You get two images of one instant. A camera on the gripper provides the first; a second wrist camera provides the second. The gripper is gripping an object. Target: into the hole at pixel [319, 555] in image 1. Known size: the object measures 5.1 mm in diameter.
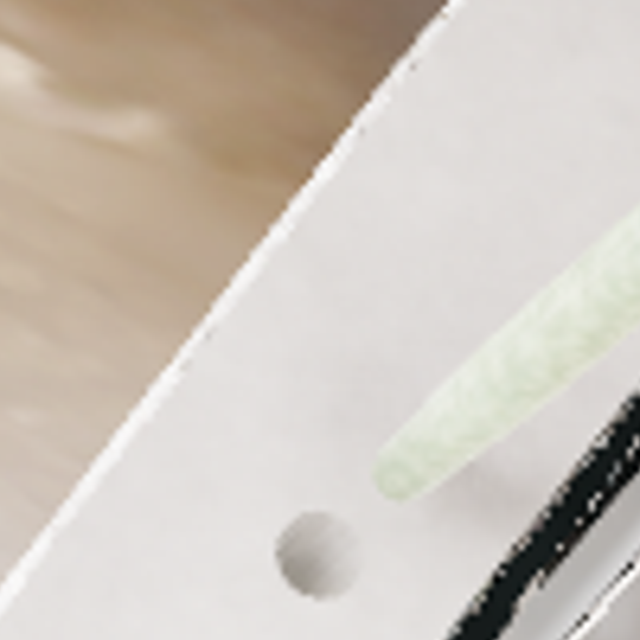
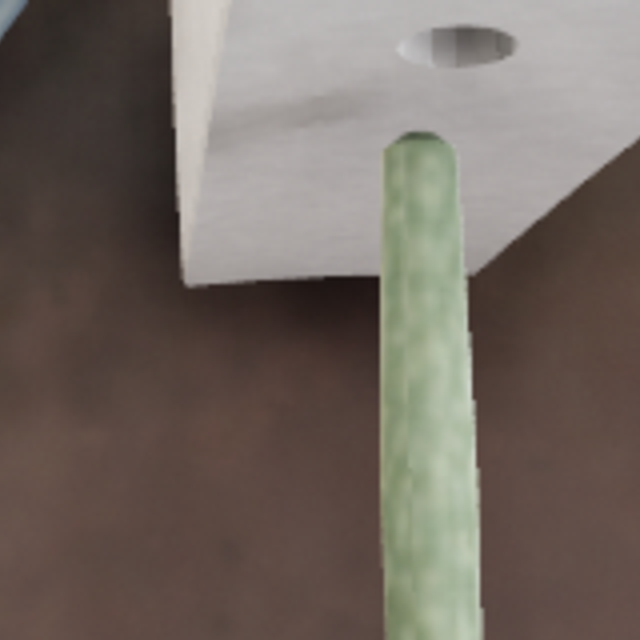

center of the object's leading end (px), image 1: (395, 477)
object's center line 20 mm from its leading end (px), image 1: (504, 382)
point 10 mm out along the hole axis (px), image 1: (367, 509)
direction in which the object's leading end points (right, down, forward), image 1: [-0.39, 0.44, 0.81]
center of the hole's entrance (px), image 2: (458, 47)
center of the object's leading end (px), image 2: (418, 136)
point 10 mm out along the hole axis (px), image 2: (467, 213)
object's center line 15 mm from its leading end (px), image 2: (425, 380)
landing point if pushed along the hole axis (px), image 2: (416, 87)
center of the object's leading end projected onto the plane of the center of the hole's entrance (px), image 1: (380, 492)
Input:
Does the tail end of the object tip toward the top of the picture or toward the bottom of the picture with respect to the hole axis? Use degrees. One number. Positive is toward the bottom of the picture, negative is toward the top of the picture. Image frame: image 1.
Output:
1
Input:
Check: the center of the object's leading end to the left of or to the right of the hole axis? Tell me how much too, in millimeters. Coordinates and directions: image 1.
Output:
right, 3.9 mm
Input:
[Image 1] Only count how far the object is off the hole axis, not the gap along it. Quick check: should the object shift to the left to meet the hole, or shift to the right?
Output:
It should shift to the left.
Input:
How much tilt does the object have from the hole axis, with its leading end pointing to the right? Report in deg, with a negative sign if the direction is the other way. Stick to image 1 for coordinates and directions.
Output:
-1
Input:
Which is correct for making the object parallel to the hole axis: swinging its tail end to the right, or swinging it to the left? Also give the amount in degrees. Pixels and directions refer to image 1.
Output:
left, 1°
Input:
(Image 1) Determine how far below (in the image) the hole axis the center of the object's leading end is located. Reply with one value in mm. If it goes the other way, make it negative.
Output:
-4.7
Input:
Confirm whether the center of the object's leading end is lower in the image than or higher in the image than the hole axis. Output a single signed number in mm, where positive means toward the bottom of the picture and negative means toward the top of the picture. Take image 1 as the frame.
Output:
-4.7
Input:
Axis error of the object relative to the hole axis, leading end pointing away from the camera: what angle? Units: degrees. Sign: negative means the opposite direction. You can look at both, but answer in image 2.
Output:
0
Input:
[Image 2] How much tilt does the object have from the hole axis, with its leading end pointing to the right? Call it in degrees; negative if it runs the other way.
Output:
1
